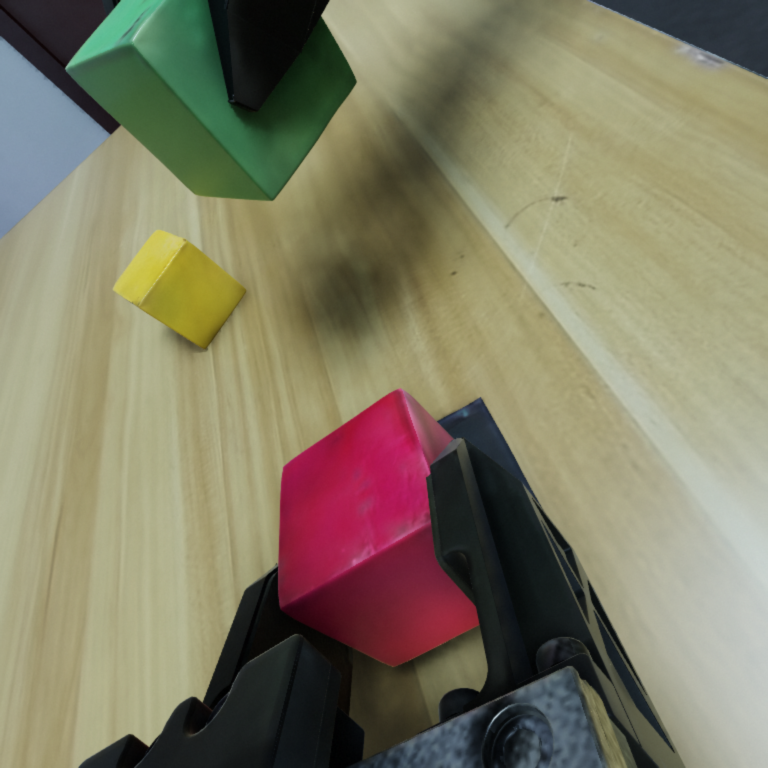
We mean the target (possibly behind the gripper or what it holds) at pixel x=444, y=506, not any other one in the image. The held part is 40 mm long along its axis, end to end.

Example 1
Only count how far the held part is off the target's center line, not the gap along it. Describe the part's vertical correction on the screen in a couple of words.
Move it up

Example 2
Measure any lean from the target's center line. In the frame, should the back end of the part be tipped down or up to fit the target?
down

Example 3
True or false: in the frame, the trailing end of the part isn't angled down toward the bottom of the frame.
True

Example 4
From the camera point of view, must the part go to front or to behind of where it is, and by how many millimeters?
To behind, 11 mm

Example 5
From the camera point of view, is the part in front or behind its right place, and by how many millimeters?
In front, 11 mm

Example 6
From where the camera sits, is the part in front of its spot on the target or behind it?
in front

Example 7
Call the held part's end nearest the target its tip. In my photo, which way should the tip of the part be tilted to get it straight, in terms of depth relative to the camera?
Away from the camera
